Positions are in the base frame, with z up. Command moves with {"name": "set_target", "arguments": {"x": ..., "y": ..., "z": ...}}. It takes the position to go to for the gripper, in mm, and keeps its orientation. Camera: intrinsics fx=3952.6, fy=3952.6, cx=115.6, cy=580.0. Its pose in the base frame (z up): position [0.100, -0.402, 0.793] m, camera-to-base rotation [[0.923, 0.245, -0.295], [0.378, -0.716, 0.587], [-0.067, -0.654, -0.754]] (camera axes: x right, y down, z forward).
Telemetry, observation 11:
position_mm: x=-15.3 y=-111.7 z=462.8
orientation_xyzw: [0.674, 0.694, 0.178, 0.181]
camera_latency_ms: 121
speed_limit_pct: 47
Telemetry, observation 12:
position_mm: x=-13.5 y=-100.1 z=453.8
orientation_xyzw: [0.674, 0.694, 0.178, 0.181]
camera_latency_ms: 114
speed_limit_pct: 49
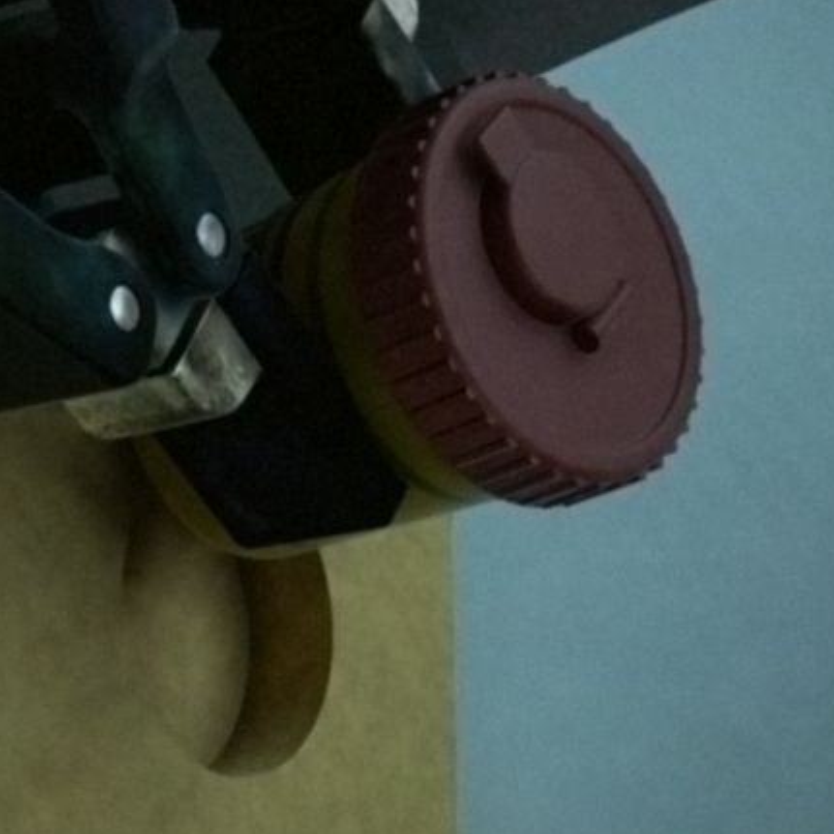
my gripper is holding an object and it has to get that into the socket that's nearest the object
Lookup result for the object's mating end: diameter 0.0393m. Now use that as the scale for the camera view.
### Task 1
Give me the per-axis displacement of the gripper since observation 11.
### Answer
x=1.8 y=11.6 z=-9.0

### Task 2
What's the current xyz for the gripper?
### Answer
x=-13.5 y=-100.1 z=453.8

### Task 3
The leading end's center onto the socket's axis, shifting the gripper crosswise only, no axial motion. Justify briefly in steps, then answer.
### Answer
Now at x=-13.5 y=-100.1 z=453.8
Move by x=9.1 y=-15.8 z=-15.5
x: -13.5 + 9.1 = -4.4
y: -100.1 - 15.8 = -115.9
z: 453.8 - 15.5 = 438.3
Answer: {"name": "set_target", "arguments": {"x": -4.4, "y": -115.9, "z": 438.3}}
